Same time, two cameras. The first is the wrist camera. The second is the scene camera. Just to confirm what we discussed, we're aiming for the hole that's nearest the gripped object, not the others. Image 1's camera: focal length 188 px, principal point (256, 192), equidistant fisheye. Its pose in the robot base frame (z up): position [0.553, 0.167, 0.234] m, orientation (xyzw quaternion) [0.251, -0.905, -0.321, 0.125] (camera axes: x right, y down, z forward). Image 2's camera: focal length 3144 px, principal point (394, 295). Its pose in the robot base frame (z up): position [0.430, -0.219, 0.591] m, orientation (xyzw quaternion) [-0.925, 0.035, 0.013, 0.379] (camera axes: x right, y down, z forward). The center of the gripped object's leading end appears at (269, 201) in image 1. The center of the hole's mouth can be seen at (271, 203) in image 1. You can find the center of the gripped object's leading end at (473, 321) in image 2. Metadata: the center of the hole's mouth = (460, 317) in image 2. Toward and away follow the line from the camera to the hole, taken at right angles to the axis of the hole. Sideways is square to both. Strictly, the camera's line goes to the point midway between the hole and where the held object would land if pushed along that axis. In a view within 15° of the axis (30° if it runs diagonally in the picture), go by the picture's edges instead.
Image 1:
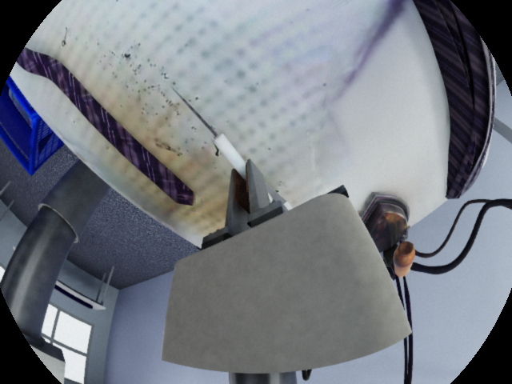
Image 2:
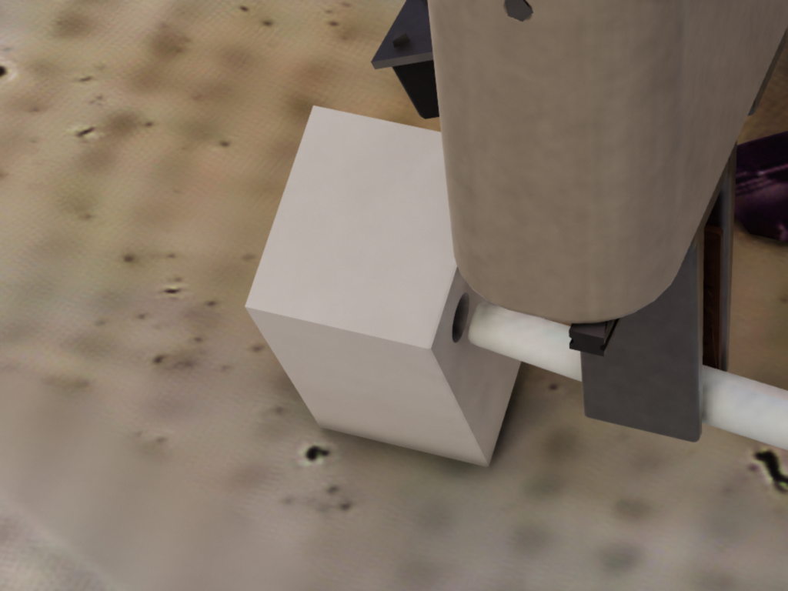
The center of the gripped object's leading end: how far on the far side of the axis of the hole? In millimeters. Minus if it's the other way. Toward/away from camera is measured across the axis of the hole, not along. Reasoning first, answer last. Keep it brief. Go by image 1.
Image 1: leading end at (269, 201), hole at (271, 203)
Image 2: leading end at (473, 321), hole at (460, 317)
Let g be the gap along the axis, d the offset away from image 1's camera, and s the offset to the right in image 1
s ≈ -0.3 mm
In image 1 it looks 3.0 mm out along the axis: 0.77 g + 0.64 d = 3.0
In image 2 it looks 3.0 mm out along the axis: 0.97 g + 0.24 d - 0.09 s = 3.0
Solving: g = 2.7 mm, d = 1.4 mm
Answer: +1.4
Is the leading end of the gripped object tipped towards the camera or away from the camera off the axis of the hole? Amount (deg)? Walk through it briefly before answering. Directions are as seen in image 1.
If it were straight, the gripped object would be seen about 51° from end-on
It's seen about 57° from end-on
Its back end leans 57 - 51 = 6° away from the camera, so its leading end points towards the camera
Answer: towards, 6°
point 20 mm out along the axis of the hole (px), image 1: (262, 193)
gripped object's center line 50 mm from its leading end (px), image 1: (244, 170)
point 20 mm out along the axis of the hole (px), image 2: (543, 336)
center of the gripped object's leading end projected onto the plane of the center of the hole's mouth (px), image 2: (462, 318)
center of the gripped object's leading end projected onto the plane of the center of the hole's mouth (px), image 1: (270, 203)
